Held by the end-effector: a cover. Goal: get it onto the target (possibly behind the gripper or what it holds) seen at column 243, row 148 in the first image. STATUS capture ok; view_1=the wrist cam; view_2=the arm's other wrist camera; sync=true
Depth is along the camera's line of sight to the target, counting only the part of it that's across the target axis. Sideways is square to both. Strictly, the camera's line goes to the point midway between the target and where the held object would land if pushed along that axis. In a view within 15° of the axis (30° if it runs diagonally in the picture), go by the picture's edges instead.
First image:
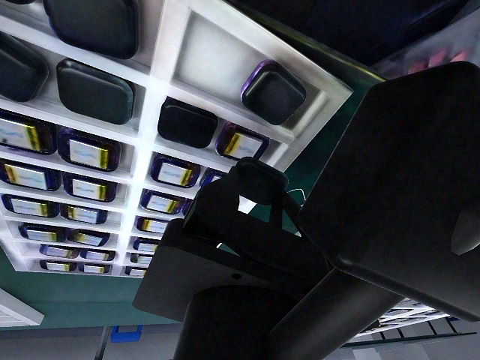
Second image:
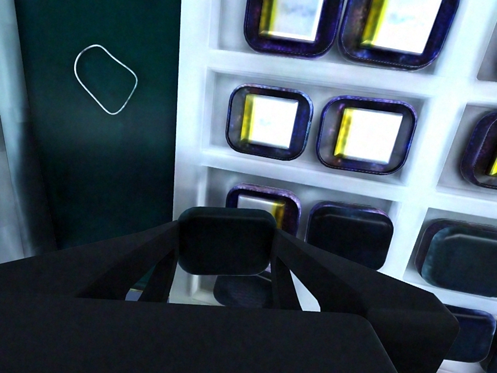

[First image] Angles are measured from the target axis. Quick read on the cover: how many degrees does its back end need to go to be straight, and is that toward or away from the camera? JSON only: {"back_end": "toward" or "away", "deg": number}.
{"back_end": "away", "deg": 16}
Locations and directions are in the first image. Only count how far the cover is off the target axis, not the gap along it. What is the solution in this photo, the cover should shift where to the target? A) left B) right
A
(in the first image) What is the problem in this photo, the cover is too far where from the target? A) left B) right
B
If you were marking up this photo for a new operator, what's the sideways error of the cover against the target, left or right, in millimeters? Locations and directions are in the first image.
Right, 6.4 mm
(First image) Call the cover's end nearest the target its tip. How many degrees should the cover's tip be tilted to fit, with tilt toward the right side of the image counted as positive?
-10°
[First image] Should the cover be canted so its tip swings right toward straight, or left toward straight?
Left
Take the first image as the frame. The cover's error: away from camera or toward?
Away from the camera.
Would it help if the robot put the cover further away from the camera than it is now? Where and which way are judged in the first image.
No
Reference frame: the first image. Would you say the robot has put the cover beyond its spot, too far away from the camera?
Yes
